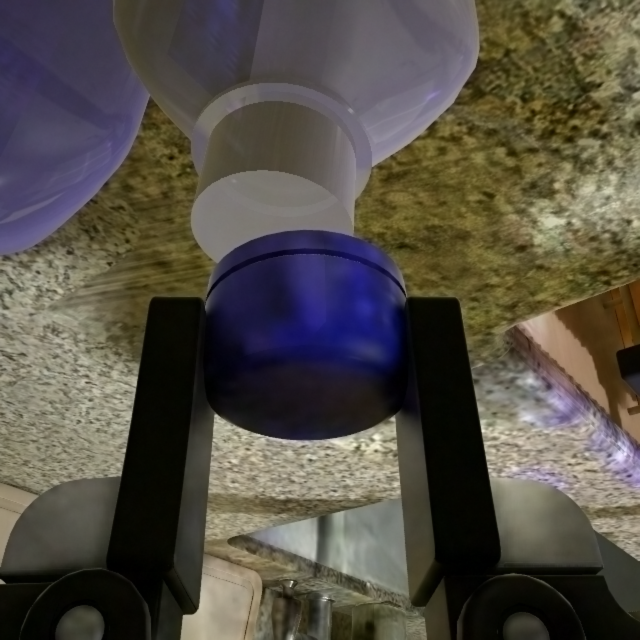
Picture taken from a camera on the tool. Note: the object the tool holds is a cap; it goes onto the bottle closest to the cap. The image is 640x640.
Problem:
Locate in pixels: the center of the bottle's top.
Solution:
[271, 232]
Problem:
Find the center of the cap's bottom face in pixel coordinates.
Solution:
[306, 295]
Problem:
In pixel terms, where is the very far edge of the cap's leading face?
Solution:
[298, 347]
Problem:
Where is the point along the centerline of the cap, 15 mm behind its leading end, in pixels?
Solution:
[307, 379]
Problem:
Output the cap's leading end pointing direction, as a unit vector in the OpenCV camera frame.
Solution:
[-0.02, -0.83, 0.56]
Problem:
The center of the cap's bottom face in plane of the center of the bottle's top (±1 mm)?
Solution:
No
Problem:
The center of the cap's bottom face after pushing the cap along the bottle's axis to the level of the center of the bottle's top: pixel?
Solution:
[310, 251]
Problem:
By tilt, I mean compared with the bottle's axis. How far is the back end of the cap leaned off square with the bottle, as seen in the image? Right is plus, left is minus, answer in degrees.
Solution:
5°
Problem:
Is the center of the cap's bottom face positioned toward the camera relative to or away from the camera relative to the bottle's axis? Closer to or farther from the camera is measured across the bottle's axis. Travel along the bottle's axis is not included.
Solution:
Away
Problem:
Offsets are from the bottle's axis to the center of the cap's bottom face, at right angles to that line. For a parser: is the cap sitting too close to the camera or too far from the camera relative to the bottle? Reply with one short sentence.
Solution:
It is too far from the camera.
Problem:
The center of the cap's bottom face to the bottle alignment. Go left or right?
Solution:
Left
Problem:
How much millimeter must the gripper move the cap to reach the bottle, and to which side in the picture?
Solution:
7 mm to the left
